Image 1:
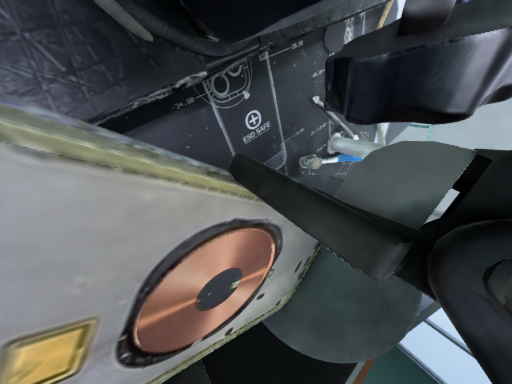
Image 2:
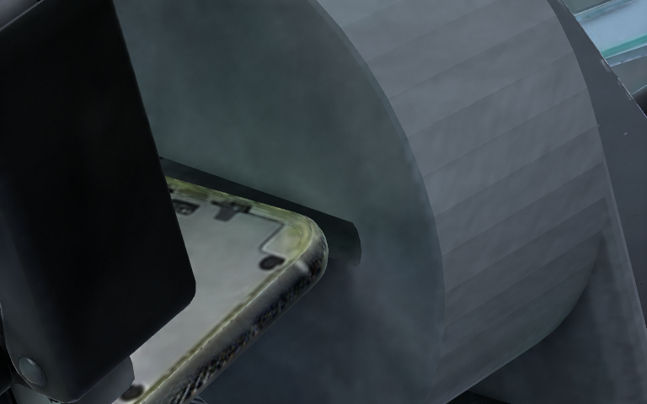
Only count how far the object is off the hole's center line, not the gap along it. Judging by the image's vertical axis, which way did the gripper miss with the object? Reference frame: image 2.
Up
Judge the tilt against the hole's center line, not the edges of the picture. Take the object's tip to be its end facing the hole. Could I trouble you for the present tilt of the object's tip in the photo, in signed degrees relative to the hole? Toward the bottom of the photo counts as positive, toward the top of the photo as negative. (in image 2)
-12°
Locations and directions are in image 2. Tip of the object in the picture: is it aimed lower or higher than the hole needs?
higher
